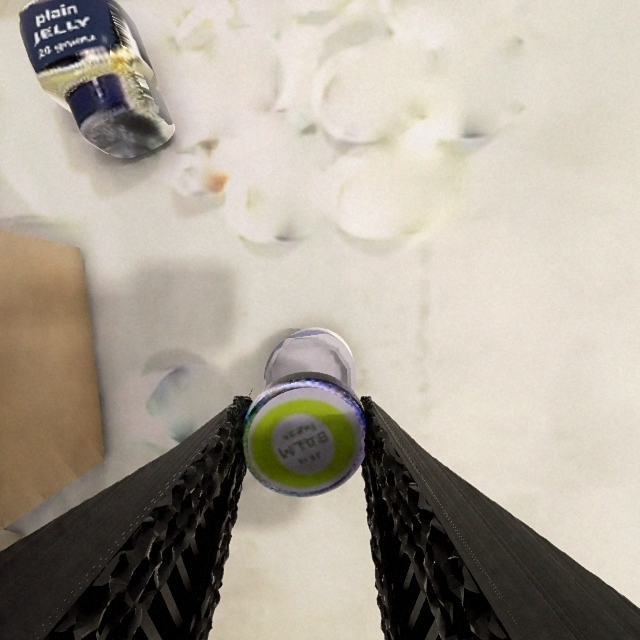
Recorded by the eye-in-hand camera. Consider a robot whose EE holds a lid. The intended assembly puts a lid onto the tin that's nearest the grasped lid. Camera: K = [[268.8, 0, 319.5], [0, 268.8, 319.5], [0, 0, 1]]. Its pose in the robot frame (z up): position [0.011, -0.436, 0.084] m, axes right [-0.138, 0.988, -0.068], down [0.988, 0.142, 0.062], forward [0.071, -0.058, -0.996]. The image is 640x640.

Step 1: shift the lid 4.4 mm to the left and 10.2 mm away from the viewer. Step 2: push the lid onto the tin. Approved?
Not yet. That move goes the wrong way. Tilt the lid's tail end 7° to the left and 5° toward the viewer, pivoting on its leading end. Shift the lid 4.4 mm to the left and 10.2 mm toward the viewer. Then push it straight on.

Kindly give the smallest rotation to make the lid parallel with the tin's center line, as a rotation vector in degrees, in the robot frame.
[6, -5, 0]

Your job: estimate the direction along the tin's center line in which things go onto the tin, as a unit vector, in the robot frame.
[0.00, 0.00, -1.00]

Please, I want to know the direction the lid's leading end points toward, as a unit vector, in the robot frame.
[-0.10, -0.10, -0.99]

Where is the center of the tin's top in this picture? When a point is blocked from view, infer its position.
(307, 381)

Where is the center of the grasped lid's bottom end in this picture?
(305, 429)

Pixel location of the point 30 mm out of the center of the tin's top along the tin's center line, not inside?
(296, 411)

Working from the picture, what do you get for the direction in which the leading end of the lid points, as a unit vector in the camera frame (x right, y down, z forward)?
[-0.02, -0.17, 0.99]

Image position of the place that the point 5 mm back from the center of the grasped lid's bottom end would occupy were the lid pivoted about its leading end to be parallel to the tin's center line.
(303, 437)

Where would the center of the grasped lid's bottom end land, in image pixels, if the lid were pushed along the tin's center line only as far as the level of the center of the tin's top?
(310, 408)
